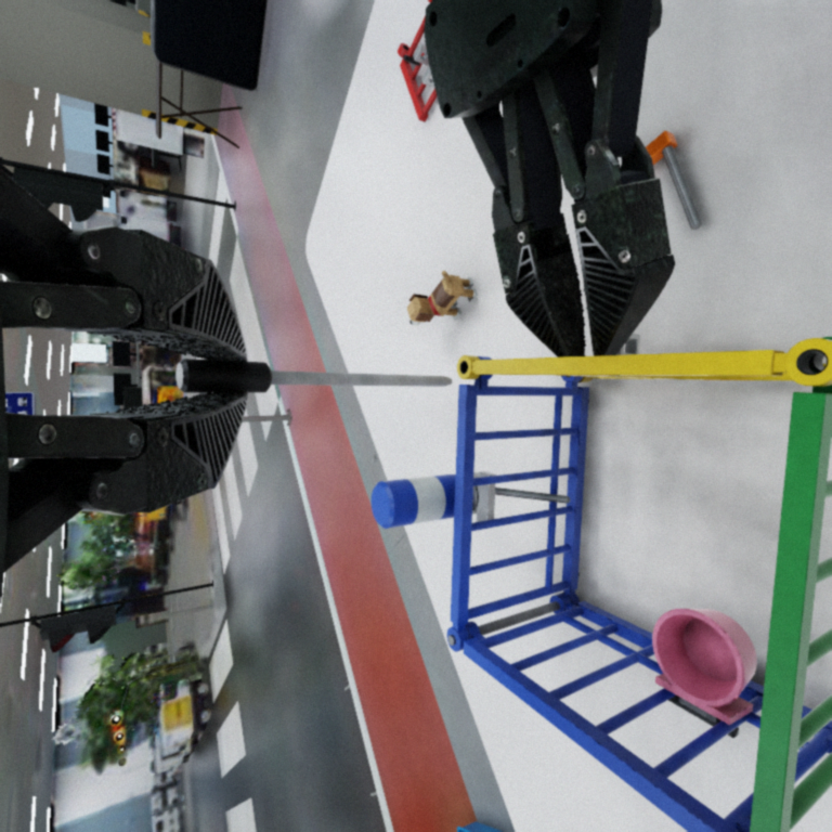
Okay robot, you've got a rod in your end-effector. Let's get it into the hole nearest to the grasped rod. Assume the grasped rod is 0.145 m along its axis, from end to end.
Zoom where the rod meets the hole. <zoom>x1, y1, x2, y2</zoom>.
<zoom>380, 320, 490, 430</zoom>
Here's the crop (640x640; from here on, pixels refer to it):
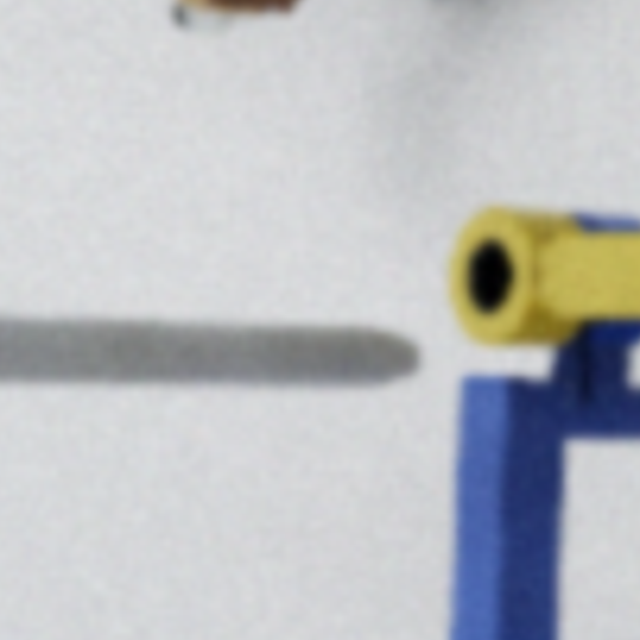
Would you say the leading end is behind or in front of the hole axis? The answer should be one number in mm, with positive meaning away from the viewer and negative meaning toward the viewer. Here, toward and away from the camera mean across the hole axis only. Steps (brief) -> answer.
Leading end at [408, 358], hole at [489, 276]
Gap along the axis ≈ 8.5 mm
Pushed straight in, it lands at [477, 360]
Its miss has a component of 8.2 px away from the viewer
Scale that way ≈ 6.11 px/mm
Offset = 8.2 / 6.11 = 1.3 mm
Final answer: +1.3
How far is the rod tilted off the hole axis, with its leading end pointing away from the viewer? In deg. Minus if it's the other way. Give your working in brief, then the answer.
Leading end at [408, 358]
30 mm back along its center line: [175, 353]
If it were straight, that would be at [147, 352]
The difference has a component of 25.0 px toward the viewer
At about 5.57 px/mm, that's 25.0 / 5.57 = 4.5 mm
Its rear end leans asin(4.5 / 30) = 9° that way, so its leading end points away from the viewer
Final answer: +9
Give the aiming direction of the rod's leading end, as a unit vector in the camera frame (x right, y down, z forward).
[0.76, -0.03, 0.65]
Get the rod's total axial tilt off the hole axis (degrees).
9 degrees
